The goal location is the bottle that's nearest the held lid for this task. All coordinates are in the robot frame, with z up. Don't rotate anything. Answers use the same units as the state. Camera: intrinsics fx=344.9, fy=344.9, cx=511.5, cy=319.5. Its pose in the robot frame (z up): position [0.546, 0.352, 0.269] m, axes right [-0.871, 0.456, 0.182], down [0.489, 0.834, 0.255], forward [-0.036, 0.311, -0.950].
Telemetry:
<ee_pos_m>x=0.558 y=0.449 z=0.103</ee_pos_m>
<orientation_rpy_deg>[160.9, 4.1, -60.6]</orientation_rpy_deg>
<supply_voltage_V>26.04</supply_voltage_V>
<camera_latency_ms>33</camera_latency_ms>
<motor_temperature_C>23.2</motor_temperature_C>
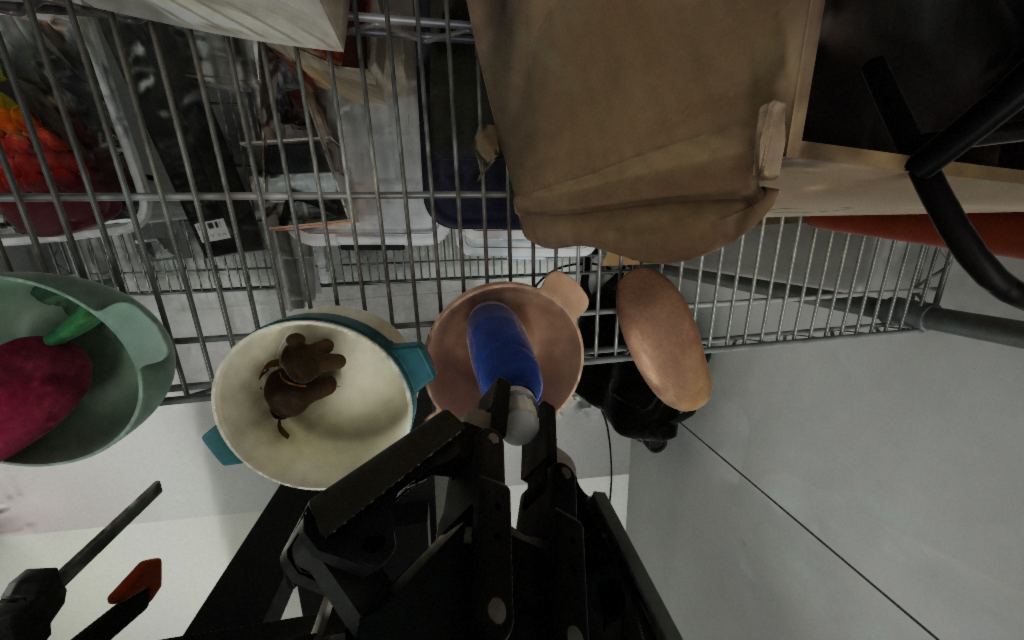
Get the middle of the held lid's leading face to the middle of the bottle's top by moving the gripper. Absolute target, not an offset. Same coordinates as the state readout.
x=0.554 y=0.450 z=0.098
